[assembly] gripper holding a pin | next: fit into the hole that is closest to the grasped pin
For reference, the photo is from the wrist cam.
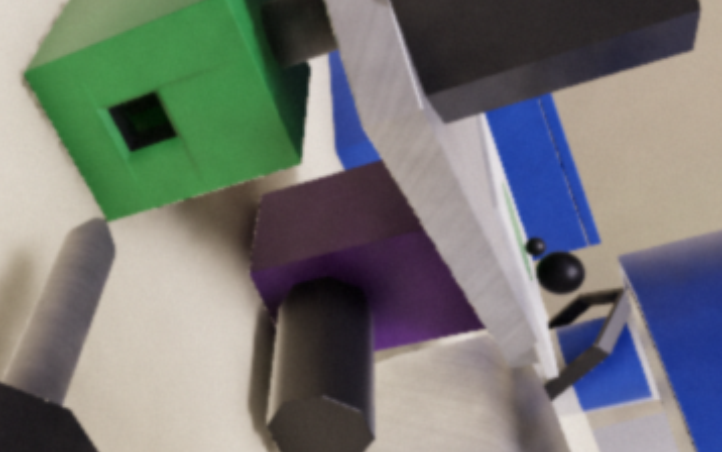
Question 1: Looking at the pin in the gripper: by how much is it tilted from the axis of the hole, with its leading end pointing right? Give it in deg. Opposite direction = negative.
0
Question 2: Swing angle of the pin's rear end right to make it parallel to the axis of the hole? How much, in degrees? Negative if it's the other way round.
0
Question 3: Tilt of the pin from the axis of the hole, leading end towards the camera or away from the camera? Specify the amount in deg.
1° away
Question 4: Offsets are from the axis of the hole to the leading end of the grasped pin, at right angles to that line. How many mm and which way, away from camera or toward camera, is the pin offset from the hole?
1.5 mm toward the camera.
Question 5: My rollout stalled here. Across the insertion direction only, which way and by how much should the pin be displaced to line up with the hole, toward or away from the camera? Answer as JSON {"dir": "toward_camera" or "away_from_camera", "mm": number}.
{"dir": "away_from_camera", "mm": 1.5}
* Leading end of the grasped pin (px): (98, 224)
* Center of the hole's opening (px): (141, 124)
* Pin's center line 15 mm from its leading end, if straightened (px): (58, 326)
